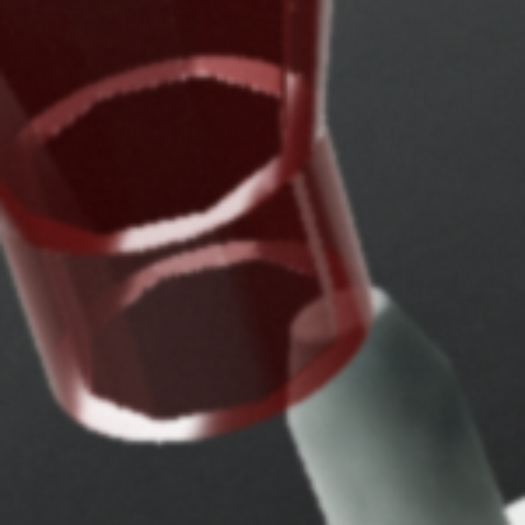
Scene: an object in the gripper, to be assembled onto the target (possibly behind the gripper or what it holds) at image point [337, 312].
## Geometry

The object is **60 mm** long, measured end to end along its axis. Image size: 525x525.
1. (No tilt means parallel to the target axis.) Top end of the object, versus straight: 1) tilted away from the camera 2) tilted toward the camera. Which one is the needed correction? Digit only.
1

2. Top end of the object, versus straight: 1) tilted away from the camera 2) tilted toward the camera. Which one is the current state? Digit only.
2

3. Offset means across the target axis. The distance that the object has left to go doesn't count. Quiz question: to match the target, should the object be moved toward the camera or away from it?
Away from it

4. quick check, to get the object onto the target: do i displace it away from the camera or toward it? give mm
away from the camera, 1.3 mm

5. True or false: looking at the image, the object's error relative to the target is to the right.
False

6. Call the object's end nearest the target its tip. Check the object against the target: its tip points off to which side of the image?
Left
